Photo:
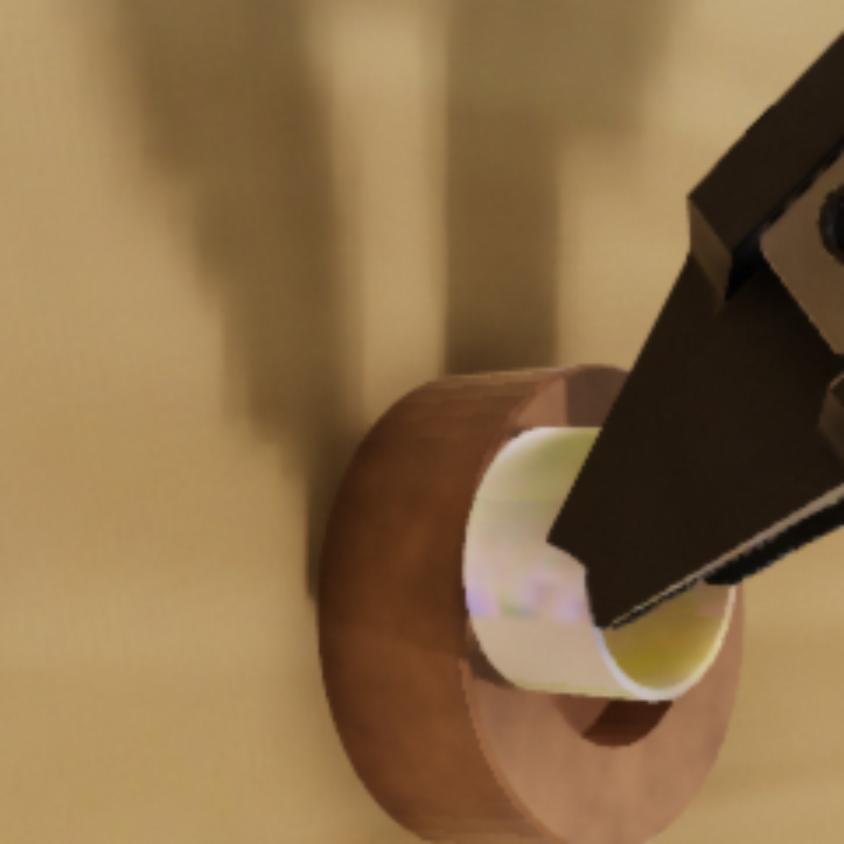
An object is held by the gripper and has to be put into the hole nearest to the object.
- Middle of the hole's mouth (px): (615, 605)
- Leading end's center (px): (546, 557)
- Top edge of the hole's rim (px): (612, 465)
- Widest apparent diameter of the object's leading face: 263 px
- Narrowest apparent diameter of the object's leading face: 157 px
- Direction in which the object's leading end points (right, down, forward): [-0.81, 0.05, 0.58]
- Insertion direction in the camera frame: [-0.81, 0.12, 0.57]
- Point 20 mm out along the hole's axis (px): (830, 601)
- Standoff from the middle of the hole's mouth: 3.4 mm
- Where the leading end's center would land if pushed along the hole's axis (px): (510, 559)
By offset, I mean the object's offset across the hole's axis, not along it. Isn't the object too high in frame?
Yes
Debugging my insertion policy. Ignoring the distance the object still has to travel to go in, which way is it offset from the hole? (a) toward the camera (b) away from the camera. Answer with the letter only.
a
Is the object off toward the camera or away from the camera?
toward the camera
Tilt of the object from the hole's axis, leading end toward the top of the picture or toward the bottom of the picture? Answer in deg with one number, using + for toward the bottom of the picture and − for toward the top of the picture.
-4
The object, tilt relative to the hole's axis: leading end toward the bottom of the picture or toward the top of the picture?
Up
